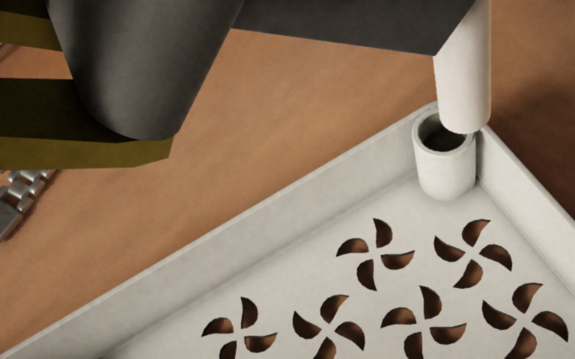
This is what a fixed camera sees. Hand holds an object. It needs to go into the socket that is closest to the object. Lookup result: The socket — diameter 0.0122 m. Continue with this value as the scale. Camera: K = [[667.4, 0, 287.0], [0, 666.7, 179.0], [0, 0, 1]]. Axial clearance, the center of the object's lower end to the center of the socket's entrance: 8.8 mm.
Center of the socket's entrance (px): (443, 130)
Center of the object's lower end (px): (464, 113)
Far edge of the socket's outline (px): (442, 110)
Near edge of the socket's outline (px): (444, 150)
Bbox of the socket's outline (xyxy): [419, 110, 467, 150]
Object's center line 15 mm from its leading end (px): (462, 75)
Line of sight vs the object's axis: 35°
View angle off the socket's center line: 33°
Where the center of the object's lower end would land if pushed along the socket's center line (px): (465, 133)
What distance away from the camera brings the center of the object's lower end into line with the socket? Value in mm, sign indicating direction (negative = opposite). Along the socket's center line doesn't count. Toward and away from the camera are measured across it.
1.4
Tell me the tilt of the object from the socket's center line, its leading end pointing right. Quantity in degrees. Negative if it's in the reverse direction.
1
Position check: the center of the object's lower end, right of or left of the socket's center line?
Right
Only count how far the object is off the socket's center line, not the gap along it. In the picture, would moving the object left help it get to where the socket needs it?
Yes
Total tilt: 1°
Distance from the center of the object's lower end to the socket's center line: 5.6 mm
